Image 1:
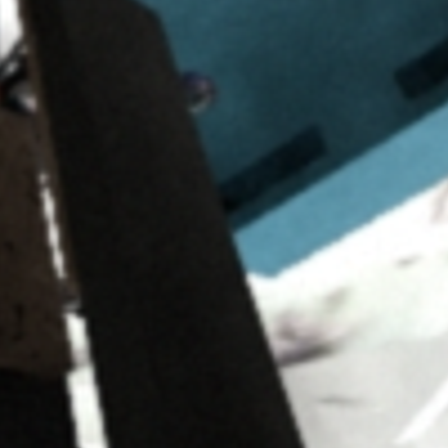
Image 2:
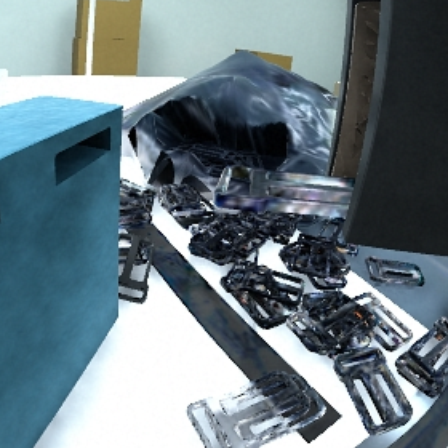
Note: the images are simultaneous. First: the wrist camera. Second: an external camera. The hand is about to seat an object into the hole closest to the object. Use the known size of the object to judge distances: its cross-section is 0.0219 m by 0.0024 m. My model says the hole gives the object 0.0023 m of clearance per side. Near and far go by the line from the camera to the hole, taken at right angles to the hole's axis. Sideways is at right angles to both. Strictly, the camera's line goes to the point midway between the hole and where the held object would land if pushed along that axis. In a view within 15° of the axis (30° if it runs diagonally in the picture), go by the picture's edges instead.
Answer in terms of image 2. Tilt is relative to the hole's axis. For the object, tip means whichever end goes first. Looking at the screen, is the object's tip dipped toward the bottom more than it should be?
Yes
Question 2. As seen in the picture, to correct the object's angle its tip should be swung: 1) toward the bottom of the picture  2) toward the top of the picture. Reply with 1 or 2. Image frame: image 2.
2
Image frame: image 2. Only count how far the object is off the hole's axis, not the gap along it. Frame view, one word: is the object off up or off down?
down
